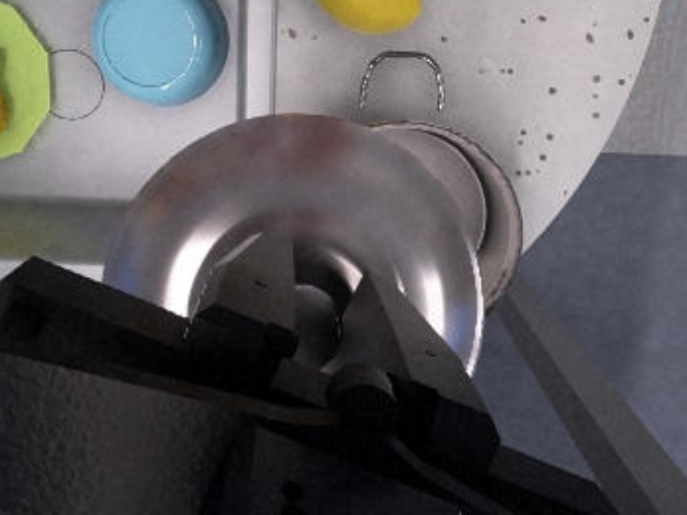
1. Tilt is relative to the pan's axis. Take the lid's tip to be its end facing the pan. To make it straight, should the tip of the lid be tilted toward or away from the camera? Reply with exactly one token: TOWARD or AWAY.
TOWARD
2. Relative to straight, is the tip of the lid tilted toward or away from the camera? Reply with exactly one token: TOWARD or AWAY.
AWAY
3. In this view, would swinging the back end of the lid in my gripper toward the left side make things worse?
No
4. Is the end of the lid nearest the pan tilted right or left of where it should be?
left
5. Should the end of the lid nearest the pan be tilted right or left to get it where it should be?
right
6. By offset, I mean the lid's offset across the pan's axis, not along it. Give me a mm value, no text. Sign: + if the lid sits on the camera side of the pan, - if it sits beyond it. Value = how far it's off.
18.7
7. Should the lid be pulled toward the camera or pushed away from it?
pushed
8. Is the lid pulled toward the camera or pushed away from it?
pulled
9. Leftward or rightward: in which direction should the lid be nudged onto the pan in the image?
Rightward
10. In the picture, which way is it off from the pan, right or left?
left
